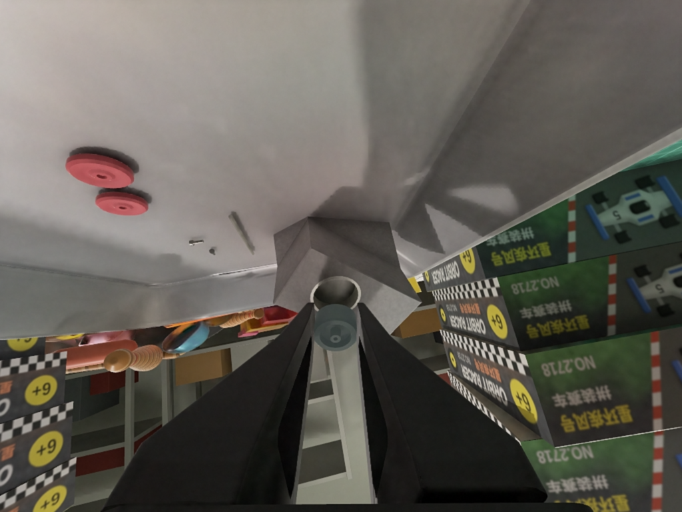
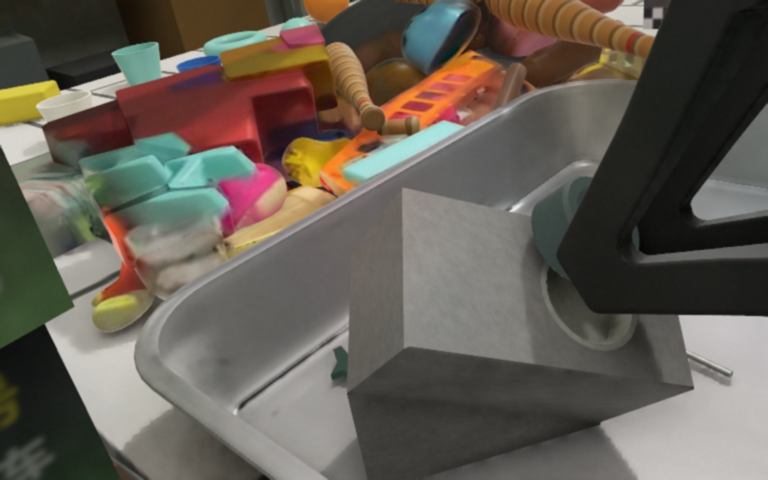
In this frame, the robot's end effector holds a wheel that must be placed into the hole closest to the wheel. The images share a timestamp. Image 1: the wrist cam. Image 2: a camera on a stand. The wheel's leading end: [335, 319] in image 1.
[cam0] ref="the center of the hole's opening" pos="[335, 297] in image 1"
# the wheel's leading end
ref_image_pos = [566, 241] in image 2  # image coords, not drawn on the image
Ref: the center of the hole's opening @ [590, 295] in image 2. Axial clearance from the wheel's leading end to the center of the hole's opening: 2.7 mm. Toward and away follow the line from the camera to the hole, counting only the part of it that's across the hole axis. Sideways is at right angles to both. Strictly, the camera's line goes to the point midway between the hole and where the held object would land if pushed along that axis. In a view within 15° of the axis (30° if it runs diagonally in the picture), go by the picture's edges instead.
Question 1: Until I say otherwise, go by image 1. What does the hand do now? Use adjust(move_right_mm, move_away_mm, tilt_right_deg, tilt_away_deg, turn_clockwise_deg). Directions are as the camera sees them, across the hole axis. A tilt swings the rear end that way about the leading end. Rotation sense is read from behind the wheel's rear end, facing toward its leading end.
adjust(2.2, -12.1, 8, 4, 0)

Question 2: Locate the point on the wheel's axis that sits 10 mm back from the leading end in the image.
[335, 334]

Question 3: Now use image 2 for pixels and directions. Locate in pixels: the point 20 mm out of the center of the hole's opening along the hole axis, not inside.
[655, 256]

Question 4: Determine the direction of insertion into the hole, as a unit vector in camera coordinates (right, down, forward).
[-0.37, 0.44, 0.82]

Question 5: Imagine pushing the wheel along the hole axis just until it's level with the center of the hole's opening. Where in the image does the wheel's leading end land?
[559, 246]

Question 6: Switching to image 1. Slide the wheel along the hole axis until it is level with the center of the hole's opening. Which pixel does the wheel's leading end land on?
[335, 315]
